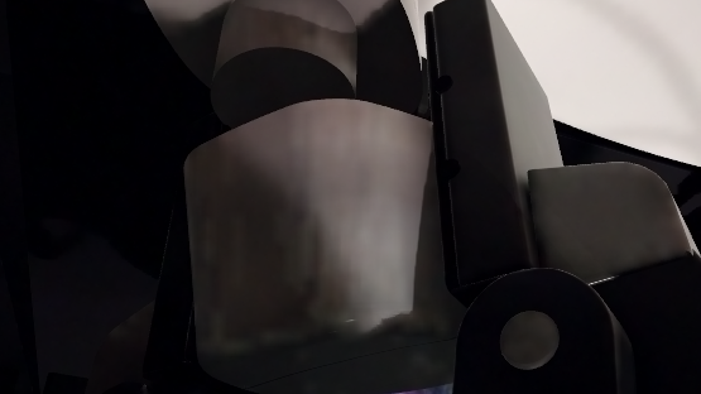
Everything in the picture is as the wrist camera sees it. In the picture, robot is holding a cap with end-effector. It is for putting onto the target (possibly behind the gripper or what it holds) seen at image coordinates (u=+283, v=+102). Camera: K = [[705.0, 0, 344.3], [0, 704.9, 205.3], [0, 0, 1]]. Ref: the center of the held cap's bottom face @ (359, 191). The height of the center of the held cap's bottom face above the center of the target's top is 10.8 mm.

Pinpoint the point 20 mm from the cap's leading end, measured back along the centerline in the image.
(386, 359)

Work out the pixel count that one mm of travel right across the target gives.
8.1

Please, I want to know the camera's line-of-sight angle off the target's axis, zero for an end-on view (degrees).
47.1°

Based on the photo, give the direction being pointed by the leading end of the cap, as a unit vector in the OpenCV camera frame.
[-0.14, -0.91, 0.38]

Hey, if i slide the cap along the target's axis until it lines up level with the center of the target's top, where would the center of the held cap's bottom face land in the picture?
(360, 123)

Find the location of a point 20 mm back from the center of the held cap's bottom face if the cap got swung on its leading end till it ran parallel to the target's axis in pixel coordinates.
(357, 348)

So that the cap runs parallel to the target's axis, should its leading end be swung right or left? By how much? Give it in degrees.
Right, 9.9°

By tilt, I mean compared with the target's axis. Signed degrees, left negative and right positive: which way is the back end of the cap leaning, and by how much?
+9.9°

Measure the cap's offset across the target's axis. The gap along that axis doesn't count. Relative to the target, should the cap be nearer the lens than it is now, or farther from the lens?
Nearer

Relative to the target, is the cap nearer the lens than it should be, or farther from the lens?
Farther

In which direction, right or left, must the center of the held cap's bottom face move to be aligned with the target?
Left

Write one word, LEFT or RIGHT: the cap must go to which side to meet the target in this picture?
LEFT

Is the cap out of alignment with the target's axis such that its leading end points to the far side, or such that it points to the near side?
Near side

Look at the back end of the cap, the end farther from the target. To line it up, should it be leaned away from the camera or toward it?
Toward it

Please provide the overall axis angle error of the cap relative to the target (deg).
15.4°
